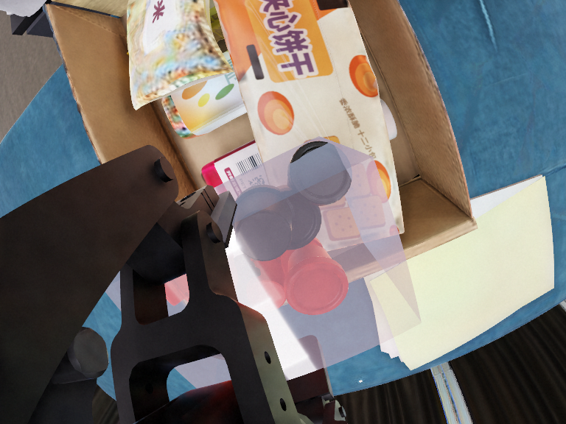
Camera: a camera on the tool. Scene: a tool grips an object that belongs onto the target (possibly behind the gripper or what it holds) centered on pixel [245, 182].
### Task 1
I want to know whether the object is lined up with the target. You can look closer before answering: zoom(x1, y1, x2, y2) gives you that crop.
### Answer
zoom(70, 74, 420, 424)
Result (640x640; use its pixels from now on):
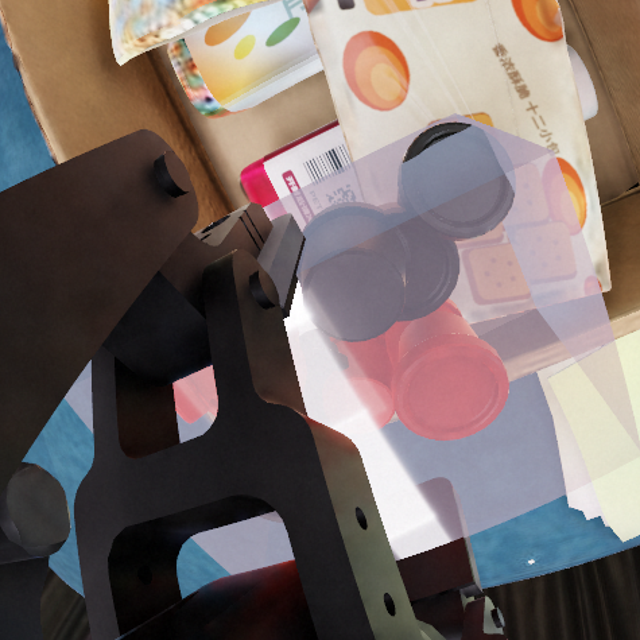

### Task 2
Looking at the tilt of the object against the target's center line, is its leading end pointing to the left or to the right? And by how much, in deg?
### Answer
left, 10°

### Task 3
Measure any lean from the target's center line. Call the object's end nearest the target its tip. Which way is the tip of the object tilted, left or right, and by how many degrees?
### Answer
Left, 10 degrees

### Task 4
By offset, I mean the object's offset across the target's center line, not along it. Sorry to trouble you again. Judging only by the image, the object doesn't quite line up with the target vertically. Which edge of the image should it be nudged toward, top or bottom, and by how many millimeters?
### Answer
Top, 10 mm

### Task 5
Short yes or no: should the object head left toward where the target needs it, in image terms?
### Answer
Yes

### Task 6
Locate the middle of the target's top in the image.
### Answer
(320, 198)

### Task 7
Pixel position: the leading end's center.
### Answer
(359, 284)

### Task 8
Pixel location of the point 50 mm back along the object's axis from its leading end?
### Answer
(363, 359)

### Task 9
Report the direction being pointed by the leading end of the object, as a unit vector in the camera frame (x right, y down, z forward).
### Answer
[-0.07, -0.33, 0.94]

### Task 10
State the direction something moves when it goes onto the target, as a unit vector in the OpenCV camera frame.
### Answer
[0.11, -0.34, 0.93]

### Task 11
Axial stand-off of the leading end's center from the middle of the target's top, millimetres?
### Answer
76 mm

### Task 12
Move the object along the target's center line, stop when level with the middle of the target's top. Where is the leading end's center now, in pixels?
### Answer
(385, 221)
